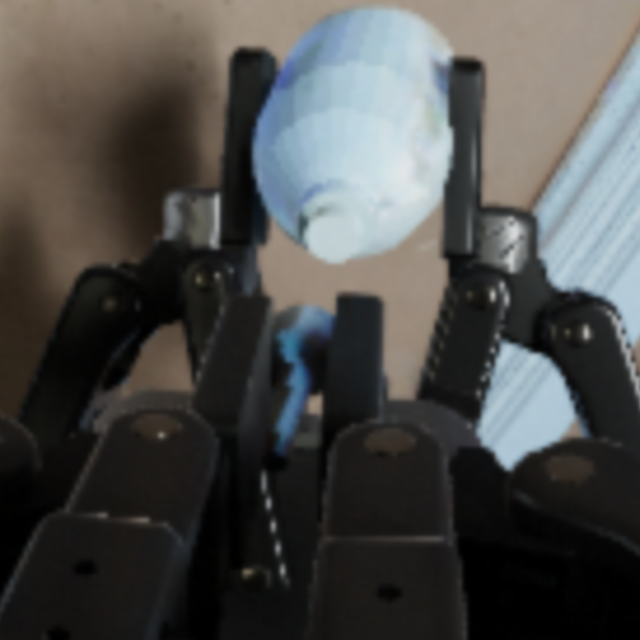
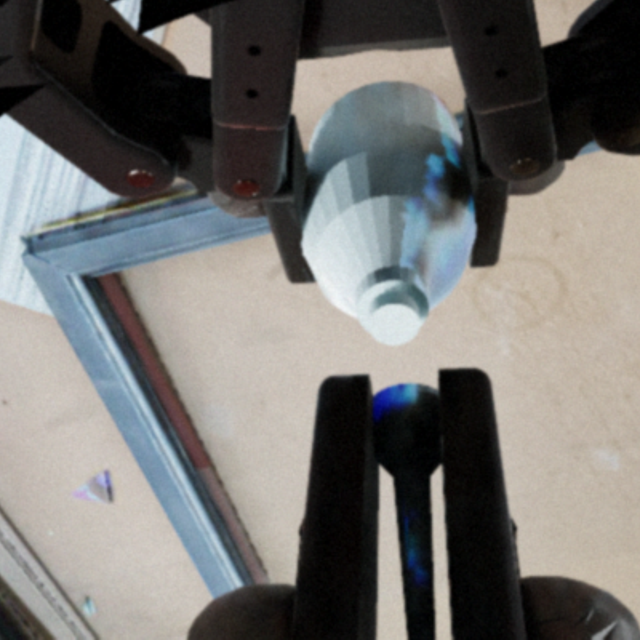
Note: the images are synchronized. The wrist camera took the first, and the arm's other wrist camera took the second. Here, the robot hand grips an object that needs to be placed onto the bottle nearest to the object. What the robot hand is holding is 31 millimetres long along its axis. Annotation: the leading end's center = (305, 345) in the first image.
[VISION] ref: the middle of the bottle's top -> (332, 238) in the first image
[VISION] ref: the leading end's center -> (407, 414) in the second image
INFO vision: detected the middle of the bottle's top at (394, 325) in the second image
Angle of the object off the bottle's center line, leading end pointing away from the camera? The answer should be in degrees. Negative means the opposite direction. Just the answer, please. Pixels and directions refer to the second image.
-7.7
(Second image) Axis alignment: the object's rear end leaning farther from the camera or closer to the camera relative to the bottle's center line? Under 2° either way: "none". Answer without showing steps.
farther
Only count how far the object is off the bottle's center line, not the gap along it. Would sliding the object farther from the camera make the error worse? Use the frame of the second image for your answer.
No
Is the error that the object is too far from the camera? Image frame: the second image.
No
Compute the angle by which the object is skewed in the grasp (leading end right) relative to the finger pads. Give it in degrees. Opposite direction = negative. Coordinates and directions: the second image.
-2.5
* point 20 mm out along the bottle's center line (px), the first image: (317, 303)
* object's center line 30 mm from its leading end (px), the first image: (274, 452)
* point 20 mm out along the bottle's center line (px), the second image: (400, 406)
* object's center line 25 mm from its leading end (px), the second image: (420, 593)
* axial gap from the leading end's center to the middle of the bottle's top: 25.7 mm
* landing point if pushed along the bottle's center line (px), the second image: (398, 306)
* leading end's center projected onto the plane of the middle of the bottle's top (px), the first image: (326, 258)
